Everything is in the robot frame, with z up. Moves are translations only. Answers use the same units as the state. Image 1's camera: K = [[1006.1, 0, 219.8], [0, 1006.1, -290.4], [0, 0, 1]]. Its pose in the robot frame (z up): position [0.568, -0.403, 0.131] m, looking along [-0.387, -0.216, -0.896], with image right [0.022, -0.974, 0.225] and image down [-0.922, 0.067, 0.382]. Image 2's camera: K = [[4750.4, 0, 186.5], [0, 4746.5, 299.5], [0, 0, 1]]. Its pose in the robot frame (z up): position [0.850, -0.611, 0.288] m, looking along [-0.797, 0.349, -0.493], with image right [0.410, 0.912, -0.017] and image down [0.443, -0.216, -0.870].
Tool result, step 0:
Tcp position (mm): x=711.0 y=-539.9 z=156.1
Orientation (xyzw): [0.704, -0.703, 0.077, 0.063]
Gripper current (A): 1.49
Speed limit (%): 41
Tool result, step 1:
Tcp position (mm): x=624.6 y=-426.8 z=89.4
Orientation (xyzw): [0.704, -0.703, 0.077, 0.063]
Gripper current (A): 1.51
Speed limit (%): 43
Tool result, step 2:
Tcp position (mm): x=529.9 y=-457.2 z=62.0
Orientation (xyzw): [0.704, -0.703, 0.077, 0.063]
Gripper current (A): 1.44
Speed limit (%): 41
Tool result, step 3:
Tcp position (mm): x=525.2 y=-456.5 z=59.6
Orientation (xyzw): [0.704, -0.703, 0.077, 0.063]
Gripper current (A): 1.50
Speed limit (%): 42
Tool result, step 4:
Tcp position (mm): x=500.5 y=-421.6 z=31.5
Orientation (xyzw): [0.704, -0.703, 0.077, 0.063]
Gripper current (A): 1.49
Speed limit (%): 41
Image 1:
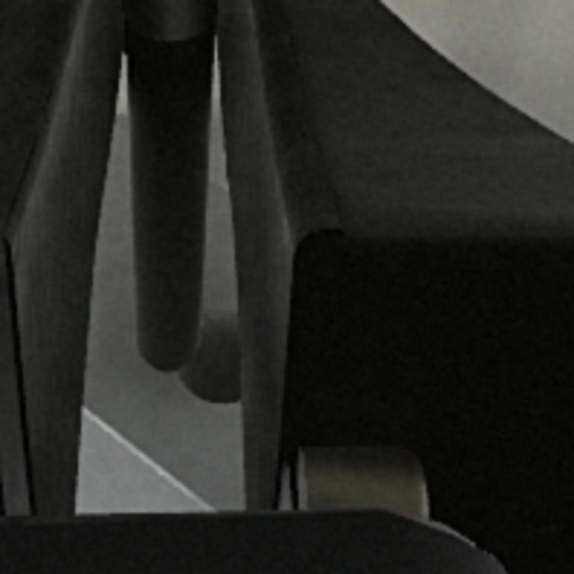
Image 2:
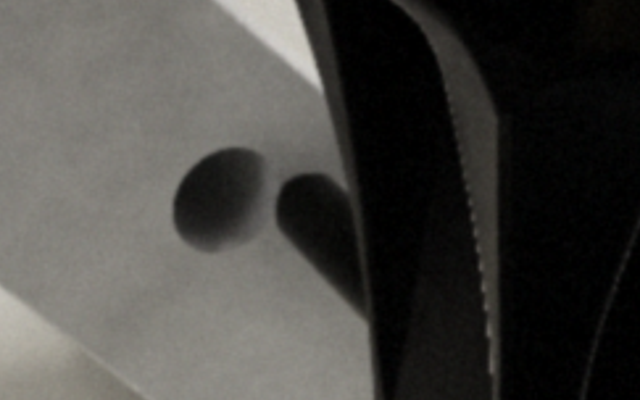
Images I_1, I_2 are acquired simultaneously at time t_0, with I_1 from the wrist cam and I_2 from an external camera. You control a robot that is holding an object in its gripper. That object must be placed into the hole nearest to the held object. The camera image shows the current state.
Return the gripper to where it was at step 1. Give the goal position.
x=624.6 y=-426.8 z=89.4
